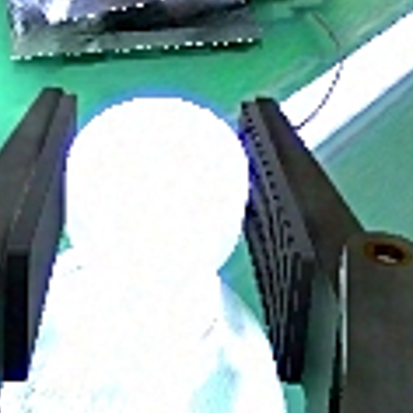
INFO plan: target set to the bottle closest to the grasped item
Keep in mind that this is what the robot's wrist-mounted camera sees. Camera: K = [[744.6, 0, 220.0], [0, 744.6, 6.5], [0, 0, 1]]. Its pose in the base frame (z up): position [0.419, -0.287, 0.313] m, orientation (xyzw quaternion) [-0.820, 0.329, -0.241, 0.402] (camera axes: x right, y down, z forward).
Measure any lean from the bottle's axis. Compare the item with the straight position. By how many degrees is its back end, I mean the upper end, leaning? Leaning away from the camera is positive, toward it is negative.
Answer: -11°
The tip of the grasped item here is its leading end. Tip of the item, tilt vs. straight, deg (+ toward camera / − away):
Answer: -11°
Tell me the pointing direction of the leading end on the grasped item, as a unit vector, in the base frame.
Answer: [0.15, 0.11, -0.98]
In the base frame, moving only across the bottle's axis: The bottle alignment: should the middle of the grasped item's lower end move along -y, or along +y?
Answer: -y
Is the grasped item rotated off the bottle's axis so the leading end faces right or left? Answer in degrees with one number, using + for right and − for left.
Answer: 1
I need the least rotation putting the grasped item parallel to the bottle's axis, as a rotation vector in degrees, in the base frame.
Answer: [-6, 8, 0]
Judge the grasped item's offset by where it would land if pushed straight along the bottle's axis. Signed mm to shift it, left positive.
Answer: -2 mm
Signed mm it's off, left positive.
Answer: 2 mm
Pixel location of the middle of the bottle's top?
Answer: (155, 289)
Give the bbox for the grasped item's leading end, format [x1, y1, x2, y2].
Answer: [65, 138, 240, 296]
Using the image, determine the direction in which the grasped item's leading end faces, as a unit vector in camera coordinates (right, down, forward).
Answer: [-0.11, 0.70, 0.70]
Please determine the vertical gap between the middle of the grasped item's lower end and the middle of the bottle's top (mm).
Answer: 26
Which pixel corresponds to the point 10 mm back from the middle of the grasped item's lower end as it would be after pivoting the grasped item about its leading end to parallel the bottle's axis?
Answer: (158, 177)
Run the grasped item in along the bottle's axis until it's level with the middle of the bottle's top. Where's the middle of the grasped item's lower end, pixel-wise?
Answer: (145, 287)
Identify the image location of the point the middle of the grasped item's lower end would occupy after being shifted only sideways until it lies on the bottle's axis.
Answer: (165, 213)
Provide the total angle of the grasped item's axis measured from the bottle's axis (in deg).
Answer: 11
